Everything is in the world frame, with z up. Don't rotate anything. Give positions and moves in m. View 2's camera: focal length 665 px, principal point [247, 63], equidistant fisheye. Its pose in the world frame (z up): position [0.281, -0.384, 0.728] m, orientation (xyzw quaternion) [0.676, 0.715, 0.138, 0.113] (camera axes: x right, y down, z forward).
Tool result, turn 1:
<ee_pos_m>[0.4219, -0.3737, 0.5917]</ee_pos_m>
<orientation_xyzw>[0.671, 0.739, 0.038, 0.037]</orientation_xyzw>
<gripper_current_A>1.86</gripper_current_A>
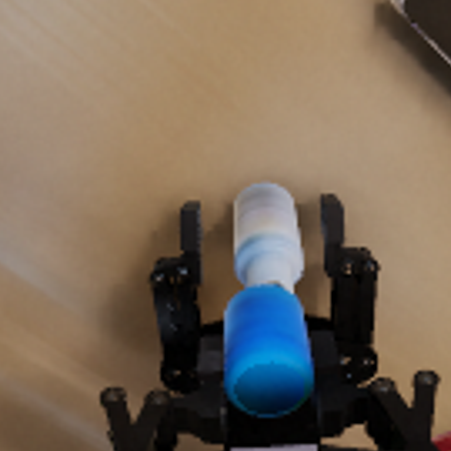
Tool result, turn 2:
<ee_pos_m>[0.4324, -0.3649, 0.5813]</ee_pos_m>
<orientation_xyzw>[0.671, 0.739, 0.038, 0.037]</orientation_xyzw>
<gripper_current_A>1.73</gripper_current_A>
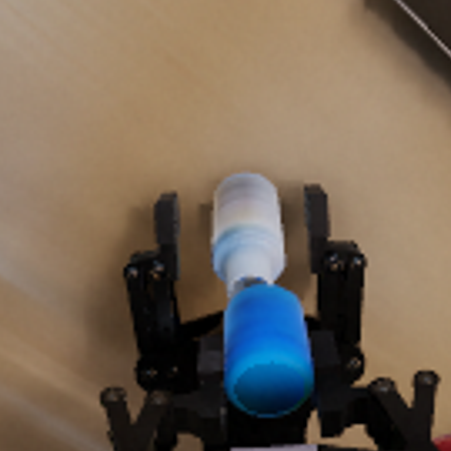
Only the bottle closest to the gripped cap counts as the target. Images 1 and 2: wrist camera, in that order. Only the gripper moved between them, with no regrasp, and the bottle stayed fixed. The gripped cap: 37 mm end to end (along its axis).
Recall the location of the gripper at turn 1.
[0.4219, -0.3737, 0.5917]

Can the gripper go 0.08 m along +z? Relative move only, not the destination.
[0.0000, 0.0000, 0.0800]

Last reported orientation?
[0.671, 0.739, 0.038, 0.037]
